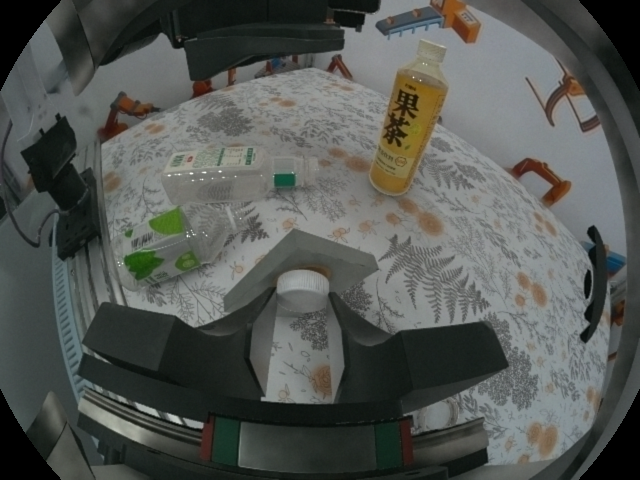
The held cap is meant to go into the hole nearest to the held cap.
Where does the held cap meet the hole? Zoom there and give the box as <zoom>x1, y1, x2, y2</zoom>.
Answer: <zoom>260, 230, 360, 330</zoom>
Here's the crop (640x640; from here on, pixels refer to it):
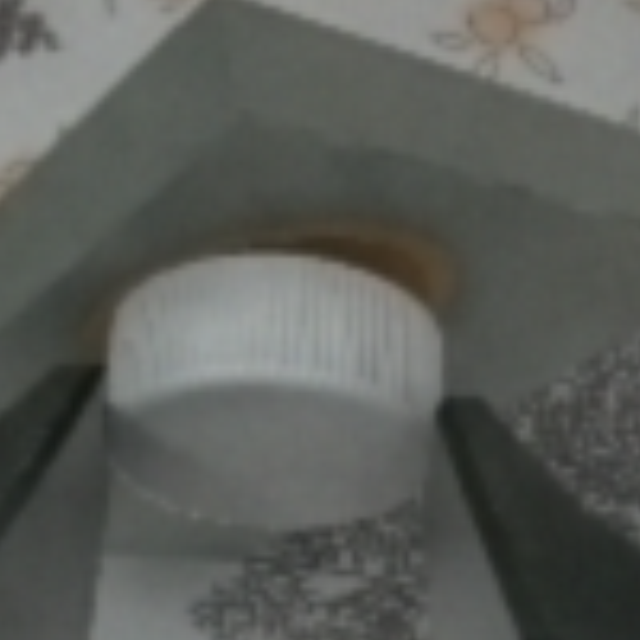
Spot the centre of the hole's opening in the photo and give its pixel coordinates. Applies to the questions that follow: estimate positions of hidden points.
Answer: [271, 318]
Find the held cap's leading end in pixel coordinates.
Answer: [276, 346]
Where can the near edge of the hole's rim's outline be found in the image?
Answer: [256, 245]
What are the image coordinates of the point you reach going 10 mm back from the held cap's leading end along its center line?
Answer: [271, 434]
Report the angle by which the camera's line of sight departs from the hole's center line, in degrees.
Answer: 65°
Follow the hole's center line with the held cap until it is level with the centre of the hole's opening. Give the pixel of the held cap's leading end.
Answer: [267, 306]
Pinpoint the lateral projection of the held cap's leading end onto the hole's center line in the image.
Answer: [279, 358]
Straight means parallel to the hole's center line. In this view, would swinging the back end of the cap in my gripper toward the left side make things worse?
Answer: Yes
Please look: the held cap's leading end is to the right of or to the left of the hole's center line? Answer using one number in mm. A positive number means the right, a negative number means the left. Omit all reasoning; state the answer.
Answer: -0.1
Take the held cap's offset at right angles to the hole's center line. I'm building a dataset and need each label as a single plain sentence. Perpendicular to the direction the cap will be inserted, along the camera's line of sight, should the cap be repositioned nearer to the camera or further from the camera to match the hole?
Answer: It should be repositioned further from the camera.
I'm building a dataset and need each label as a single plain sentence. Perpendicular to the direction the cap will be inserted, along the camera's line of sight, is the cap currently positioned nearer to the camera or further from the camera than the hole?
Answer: It is positioned nearer to the camera.
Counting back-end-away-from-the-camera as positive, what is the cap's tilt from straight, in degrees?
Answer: -8 degrees
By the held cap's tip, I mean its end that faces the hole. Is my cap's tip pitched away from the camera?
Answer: Yes.
